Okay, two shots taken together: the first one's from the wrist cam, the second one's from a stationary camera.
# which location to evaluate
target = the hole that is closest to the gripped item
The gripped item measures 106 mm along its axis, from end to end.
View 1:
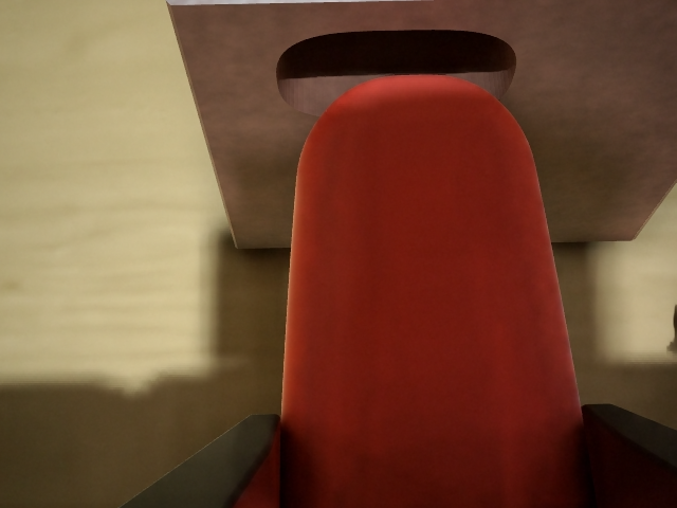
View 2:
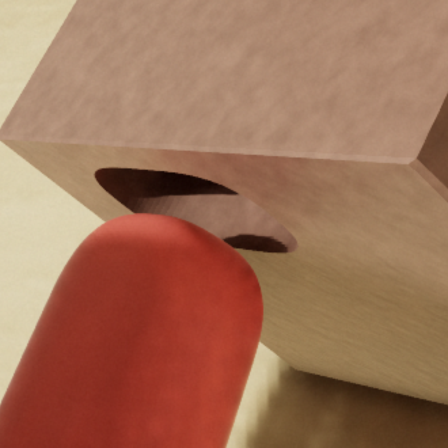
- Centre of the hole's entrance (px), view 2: (192, 210)
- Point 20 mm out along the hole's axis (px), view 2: (127, 331)
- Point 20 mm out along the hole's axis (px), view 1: (402, 190)
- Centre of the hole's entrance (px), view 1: (395, 77)
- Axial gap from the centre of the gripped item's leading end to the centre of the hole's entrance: 2.9 mm
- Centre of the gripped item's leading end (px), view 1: (409, 90)
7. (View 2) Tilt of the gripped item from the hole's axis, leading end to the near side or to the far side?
Near side
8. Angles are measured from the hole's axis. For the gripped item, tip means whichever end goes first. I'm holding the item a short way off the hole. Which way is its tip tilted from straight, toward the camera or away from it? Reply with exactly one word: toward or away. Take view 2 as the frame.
toward
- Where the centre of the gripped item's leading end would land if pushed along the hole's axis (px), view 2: (197, 208)
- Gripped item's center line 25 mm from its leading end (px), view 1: (418, 246)
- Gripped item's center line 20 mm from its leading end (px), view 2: (136, 357)
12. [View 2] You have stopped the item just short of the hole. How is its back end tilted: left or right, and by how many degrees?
Right, 6.4°
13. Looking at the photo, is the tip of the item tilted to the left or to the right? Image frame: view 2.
To the left.
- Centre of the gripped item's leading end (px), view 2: (188, 226)
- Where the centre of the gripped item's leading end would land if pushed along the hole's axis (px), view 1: (408, 75)
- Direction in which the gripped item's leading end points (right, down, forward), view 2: [0.36, -0.89, 0.27]
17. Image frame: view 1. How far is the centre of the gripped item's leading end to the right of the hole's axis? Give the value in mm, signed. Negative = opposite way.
2.0
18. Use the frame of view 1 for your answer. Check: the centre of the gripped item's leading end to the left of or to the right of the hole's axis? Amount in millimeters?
2.0 mm right
